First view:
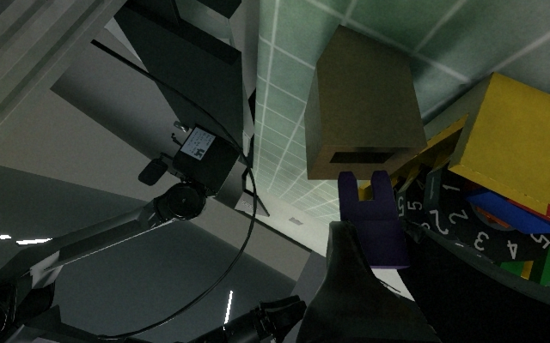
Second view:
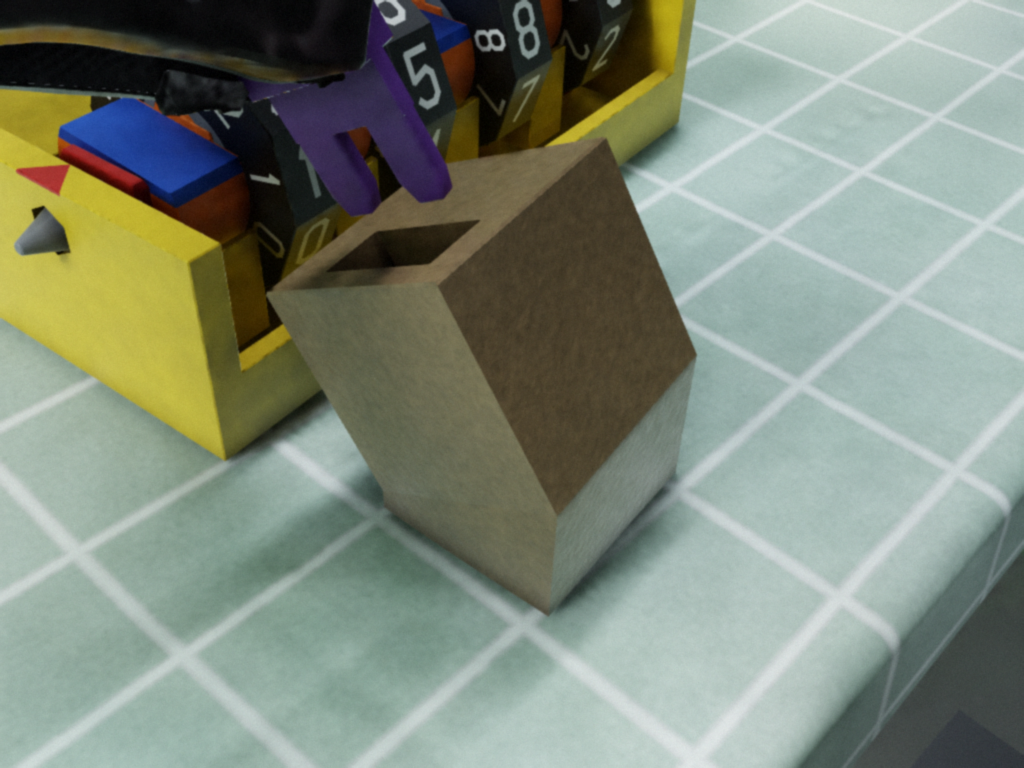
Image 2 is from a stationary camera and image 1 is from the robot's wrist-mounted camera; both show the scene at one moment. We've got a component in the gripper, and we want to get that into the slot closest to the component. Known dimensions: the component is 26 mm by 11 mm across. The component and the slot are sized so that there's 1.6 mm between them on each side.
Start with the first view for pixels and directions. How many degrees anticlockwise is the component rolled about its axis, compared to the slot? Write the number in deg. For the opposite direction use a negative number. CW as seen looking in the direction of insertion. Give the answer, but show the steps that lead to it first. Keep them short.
Across its leading end, its midline runs from [338, 172] to [386, 171]
Matched to the slot, that would run from [339, 170] to [385, 172]
So it's rolled about 9° anticlockwise
=> 9
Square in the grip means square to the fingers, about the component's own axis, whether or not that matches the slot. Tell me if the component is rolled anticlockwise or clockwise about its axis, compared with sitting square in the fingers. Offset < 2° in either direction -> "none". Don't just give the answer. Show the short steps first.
Across its leading end, its midline runs from [338, 172] to [386, 171]
Square in the fingers, that would run from [339, 170] to [385, 172]
So it's rolled about 9° anticlockwise
=> Anticlockwise
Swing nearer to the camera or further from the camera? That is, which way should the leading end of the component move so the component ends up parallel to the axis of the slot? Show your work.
If it were straight, the component would be seen about 71° from end-on
It's seen about 65° from end-on
Its back end leans 71 - 65 = 6° nearer to the camera, so its leading end points further from the camera
=> Nearer
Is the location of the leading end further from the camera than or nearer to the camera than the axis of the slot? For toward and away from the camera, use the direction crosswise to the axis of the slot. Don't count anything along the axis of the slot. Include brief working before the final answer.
The first view: leading end at [362, 171], slot at [360, 158]
The second view: leading end at [401, 204], slot at [400, 246]
Let g be the gap along the axis, d the offset away from the first view's camera, and s the offset to the right in the first view
s ≈ -0.1 mm
In the first view it looks 7.2 mm out along the axis: 0.93 g + 0.38 d = 7.2
In the second view it looks 3.6 mm across the axis (right is positive): 0.54 d - 0.84 s = 3.6
Solving: g = 5.1 mm, d = 6.5 mm
=> Further
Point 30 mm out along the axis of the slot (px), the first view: [368, 217]
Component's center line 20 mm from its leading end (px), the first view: [367, 208]
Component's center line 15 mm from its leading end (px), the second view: [358, 132]
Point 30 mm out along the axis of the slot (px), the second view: [318, 89]
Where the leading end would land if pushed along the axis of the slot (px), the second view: [414, 229]
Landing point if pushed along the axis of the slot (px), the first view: [361, 162]
